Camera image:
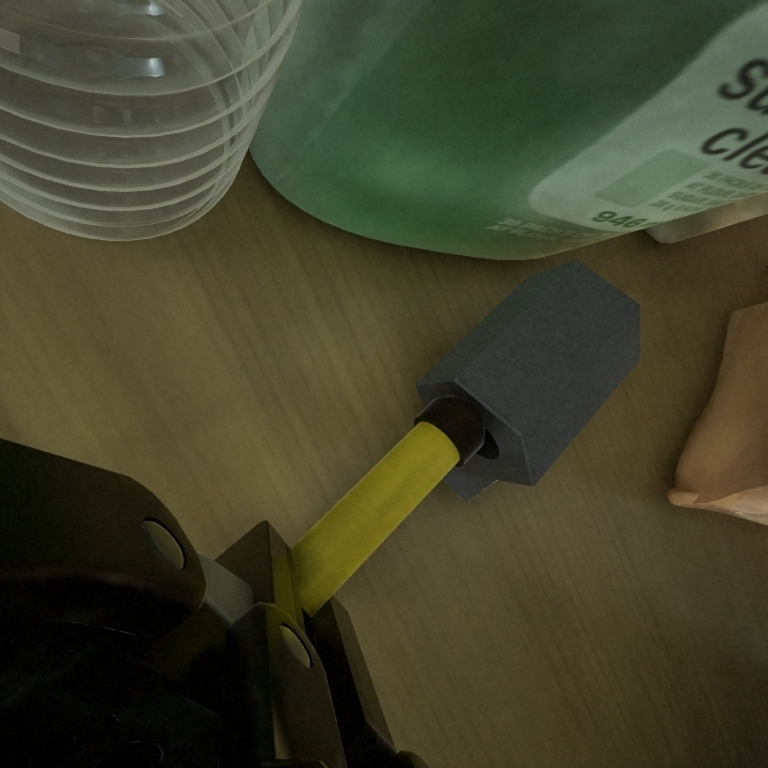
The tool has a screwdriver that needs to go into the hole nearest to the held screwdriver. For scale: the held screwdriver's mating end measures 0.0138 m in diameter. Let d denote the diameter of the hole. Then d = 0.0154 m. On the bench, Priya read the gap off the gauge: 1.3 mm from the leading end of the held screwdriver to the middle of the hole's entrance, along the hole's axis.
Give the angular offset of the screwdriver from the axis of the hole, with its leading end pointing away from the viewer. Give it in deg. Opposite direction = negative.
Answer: 1

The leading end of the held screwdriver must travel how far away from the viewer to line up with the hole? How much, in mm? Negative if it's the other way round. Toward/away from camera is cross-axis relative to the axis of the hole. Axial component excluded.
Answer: 9.1

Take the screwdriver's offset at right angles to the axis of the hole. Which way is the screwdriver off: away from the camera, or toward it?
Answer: toward

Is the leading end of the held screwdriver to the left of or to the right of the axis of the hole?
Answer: left

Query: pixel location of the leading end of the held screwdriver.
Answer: (466, 413)

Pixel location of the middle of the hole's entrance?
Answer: (471, 434)

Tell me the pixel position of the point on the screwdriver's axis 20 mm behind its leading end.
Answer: (402, 478)

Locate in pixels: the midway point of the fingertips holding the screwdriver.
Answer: (262, 602)

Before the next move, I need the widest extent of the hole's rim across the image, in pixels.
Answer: 69

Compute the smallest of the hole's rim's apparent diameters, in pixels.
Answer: 27

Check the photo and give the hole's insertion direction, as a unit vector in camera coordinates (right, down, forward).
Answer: [0.69, -0.64, 0.35]

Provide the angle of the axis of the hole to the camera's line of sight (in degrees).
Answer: 67

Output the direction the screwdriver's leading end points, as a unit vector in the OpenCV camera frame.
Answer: [0.69, -0.62, 0.37]

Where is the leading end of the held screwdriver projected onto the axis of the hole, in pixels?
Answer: (467, 437)
